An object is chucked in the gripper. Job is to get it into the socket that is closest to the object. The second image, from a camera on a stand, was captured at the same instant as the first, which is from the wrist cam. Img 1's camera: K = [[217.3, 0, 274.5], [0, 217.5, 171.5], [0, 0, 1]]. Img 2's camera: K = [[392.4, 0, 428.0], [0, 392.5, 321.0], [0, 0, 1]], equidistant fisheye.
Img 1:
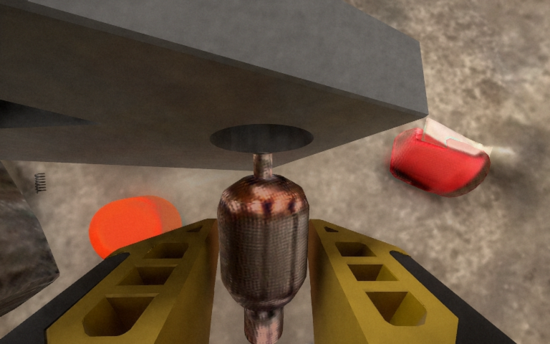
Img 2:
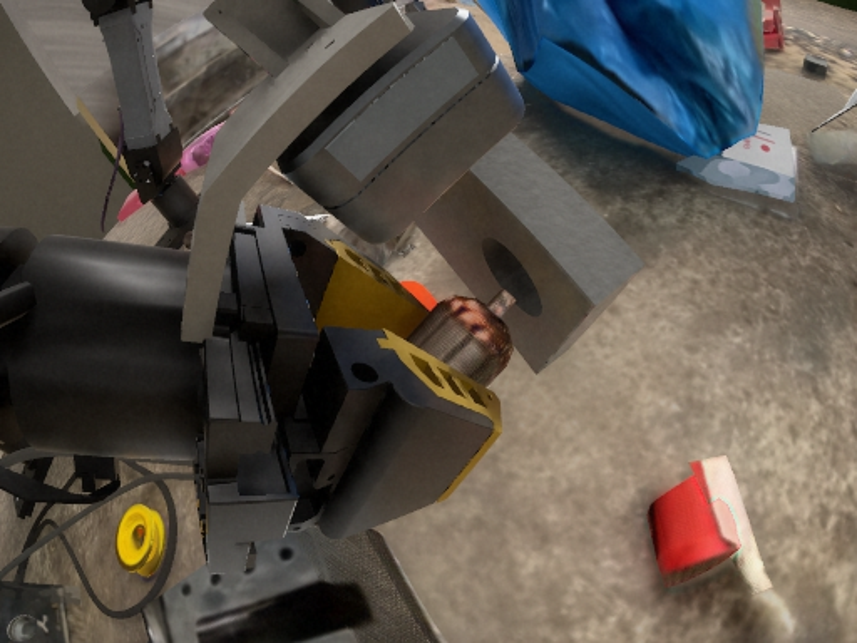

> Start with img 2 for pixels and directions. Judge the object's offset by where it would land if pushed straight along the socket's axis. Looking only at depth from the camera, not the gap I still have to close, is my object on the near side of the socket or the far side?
It's on the far side.
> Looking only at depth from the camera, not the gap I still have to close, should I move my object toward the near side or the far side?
Toward the near side.
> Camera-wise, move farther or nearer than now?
Nearer
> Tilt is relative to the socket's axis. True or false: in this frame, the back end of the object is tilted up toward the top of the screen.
False
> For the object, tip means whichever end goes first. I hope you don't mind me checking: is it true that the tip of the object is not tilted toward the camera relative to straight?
No
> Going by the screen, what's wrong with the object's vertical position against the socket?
It's low
